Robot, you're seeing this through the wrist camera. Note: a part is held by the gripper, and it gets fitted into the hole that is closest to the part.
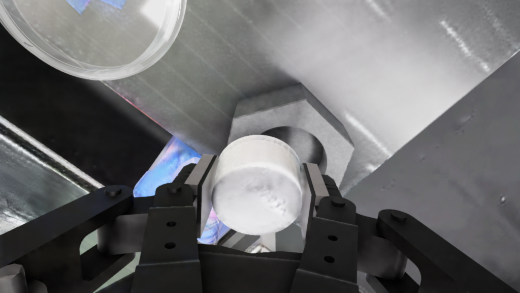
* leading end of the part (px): (258, 171)
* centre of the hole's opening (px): (285, 164)
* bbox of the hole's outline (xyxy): [244, 126, 327, 199]
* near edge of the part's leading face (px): (257, 134)
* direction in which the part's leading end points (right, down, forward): [0.04, -0.53, 0.85]
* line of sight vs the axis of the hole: 28°
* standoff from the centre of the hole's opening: 7.7 mm
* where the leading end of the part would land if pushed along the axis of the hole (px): (259, 163)
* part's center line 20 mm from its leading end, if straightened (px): (257, 194)
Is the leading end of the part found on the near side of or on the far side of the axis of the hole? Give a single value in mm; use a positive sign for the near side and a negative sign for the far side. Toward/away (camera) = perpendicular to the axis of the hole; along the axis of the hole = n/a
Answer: 0.8
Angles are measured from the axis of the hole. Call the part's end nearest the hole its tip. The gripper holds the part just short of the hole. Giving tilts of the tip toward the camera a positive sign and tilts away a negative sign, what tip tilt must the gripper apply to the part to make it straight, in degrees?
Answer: -7°
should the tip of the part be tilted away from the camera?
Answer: yes
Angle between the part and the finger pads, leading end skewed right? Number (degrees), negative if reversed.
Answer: -1
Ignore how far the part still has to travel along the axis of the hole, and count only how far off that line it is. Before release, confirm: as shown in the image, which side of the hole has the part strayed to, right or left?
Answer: Left
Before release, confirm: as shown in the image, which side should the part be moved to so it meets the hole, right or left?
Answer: Right
